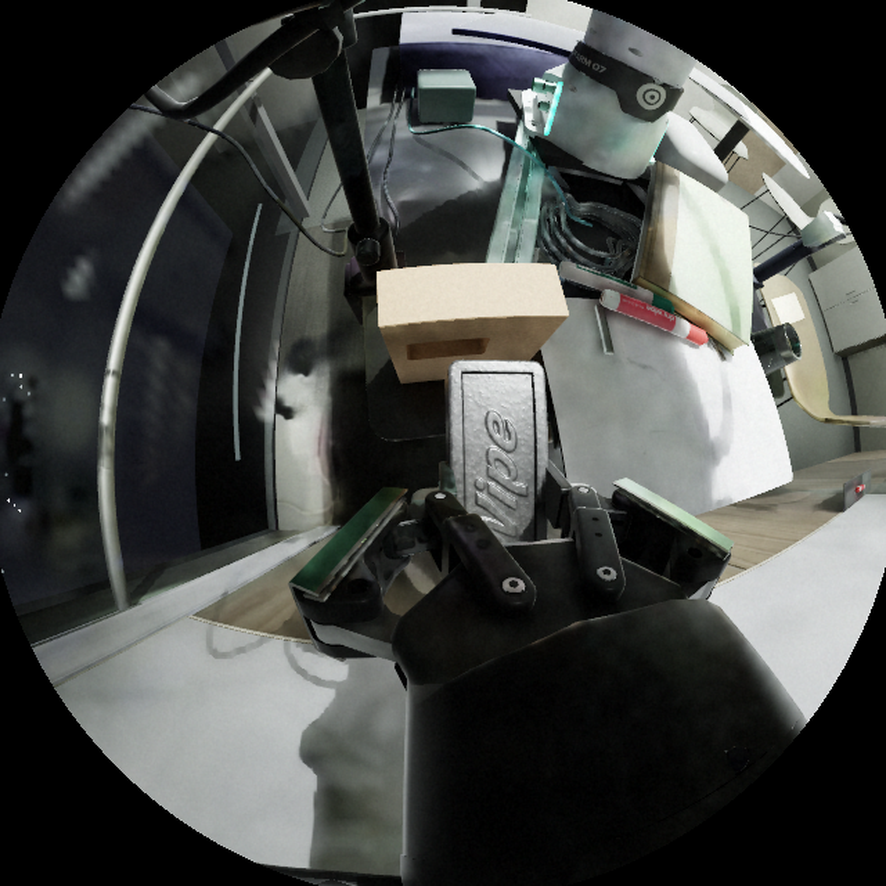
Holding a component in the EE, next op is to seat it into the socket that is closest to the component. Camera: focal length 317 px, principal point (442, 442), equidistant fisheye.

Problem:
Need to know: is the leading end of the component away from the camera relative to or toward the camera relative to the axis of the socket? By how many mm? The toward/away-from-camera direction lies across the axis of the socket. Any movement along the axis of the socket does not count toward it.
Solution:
Can't tell exactly from this view: probably between 25.0 mm toward and 14.0 mm toward. I'd look again from closer, or from another side.

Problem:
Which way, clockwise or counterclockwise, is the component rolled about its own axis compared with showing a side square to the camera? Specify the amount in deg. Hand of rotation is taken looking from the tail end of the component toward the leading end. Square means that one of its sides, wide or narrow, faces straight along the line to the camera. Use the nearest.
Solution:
Clockwise, 10°

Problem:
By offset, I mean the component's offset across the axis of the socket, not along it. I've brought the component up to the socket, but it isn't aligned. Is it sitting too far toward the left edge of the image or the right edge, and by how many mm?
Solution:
The right edge, 25.0 mm

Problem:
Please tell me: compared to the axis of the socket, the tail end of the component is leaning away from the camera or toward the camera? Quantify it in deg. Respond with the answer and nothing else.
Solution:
Away, 1°

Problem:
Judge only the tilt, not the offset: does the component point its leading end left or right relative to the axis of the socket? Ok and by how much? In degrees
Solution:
Right, 5°

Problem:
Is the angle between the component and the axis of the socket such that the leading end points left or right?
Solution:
Right

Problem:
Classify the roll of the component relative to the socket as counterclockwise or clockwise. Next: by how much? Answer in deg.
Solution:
Counterclockwise, 1°

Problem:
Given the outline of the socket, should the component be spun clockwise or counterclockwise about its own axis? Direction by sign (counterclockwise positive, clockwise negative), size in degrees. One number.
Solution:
-1

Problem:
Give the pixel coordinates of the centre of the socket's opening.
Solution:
(447, 349)

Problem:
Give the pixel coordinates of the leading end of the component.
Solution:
(491, 365)

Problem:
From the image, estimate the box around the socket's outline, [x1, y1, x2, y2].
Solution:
[404, 337, 491, 360]

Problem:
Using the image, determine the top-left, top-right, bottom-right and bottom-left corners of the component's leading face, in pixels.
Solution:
(451, 357), (539, 358), (525, 372), (449, 371)

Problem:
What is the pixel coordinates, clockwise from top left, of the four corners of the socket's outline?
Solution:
(404, 344), (491, 337), (483, 354), (408, 360)

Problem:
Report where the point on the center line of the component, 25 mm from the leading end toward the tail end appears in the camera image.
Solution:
(493, 409)

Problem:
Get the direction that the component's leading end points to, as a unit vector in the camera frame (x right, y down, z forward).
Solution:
[-0.02, -1.00, 0.04]

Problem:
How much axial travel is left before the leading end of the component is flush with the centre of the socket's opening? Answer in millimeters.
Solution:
21.3 mm

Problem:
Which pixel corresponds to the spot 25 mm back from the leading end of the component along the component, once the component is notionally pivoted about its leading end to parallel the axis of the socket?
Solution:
(498, 409)
